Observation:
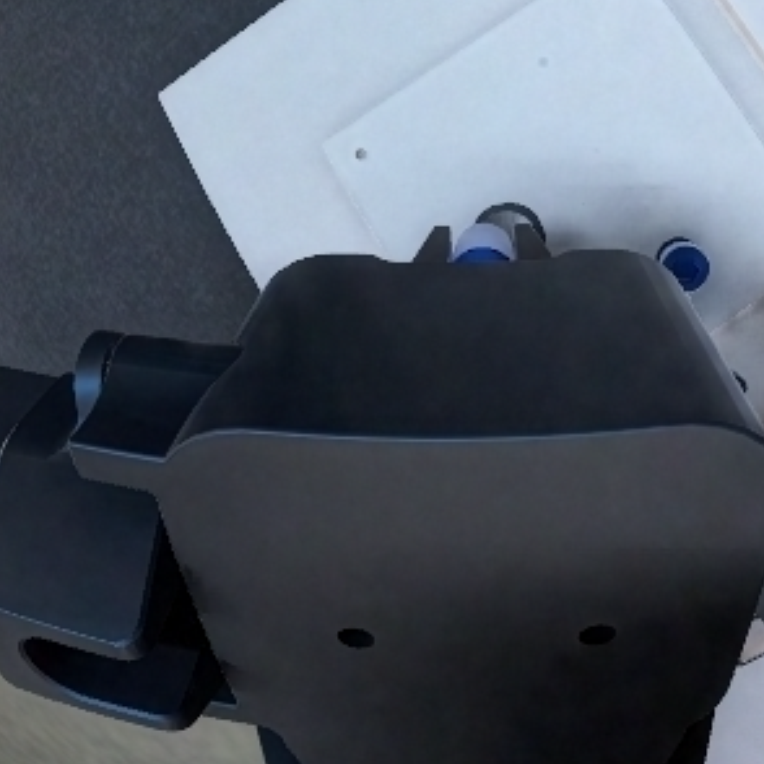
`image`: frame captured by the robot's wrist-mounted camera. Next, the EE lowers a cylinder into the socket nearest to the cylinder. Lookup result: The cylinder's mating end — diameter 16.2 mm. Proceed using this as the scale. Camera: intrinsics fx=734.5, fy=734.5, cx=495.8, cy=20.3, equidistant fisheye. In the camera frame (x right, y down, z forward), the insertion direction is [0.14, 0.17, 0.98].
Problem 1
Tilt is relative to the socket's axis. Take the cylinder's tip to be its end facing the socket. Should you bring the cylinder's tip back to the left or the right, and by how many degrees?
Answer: The right, 8°
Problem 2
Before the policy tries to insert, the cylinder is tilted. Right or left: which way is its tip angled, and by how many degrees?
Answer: Left, 8 degrees
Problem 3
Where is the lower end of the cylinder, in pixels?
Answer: [483, 250]
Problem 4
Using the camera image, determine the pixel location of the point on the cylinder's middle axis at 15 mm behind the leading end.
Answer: [483, 258]
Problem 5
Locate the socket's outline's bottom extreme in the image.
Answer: [507, 269]
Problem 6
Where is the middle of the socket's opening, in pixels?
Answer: [507, 240]
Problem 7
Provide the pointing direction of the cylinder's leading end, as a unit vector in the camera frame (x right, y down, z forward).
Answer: [-0.01, 0.17, 0.99]
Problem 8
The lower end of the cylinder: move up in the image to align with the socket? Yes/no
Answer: yes
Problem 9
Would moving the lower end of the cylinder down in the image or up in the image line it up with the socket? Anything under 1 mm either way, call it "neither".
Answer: up
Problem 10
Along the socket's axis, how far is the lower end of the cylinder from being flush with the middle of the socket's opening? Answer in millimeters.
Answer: Can't tell exactly when looking along the axis: roughly 1 to 24 mm. A look from the side would help.
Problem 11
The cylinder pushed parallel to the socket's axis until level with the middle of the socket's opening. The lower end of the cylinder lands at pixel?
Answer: [486, 248]
